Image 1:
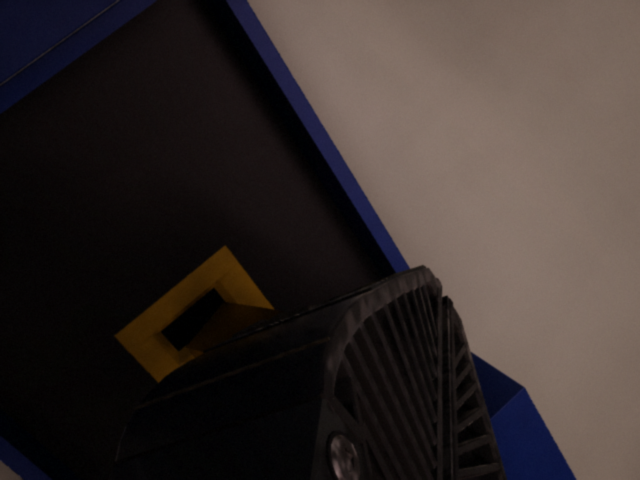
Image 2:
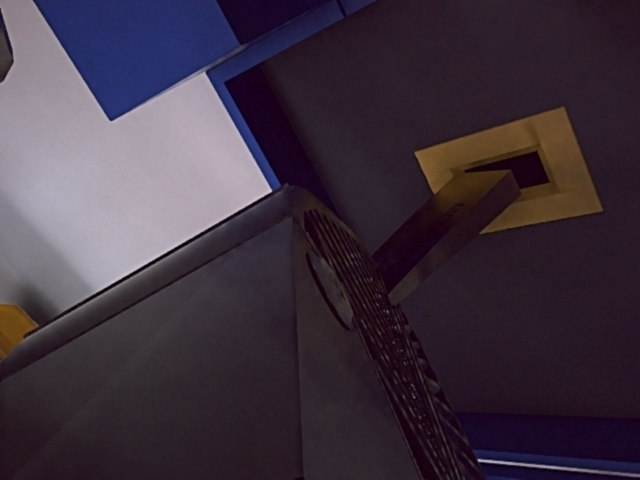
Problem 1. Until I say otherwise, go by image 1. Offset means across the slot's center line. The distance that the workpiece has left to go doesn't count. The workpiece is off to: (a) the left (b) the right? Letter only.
b

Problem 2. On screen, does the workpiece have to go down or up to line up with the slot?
Up

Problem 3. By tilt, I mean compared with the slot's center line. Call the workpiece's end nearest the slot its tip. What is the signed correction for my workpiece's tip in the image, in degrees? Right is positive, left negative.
16°

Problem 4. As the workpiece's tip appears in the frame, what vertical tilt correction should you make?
Tip tilted up

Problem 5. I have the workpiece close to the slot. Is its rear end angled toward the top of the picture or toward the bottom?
Top

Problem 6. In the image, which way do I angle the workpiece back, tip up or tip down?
Tip up
